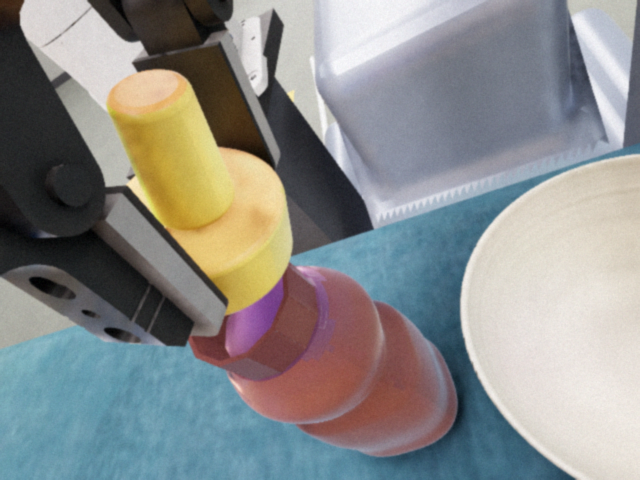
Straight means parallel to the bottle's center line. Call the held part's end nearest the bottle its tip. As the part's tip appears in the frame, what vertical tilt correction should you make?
Tip tilted up
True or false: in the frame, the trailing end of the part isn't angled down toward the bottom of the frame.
True
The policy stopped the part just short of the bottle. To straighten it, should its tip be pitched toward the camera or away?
Its tip should be pitched toward the camera.
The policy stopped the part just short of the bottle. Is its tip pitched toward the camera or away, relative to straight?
Its tip is pitched away from the camera.
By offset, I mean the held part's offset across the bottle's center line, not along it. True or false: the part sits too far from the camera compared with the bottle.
True
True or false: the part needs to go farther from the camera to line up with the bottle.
False
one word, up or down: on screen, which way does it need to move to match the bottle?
down
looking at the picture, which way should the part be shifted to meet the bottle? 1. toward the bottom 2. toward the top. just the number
1
